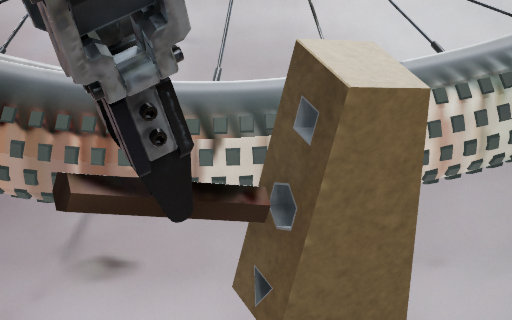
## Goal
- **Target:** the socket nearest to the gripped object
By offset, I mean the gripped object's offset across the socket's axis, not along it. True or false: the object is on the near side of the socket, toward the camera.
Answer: False
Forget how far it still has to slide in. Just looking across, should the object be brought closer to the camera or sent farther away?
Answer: closer
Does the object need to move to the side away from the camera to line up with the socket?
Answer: No
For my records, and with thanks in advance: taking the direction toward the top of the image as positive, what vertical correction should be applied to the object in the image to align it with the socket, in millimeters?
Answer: -1 mm
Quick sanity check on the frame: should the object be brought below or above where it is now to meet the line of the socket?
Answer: Below
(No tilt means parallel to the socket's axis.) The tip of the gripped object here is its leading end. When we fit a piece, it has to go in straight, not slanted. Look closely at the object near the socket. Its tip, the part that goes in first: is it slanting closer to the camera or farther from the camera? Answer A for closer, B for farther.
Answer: B
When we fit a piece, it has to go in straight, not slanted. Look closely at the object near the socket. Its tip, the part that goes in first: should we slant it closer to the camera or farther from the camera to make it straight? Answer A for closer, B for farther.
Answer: A
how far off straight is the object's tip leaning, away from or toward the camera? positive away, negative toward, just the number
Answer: +3°
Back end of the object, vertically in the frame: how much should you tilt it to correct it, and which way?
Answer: 4°, down
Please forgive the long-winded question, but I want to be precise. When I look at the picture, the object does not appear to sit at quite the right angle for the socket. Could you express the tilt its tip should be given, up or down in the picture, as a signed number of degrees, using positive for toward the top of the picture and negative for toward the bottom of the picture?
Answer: +4°
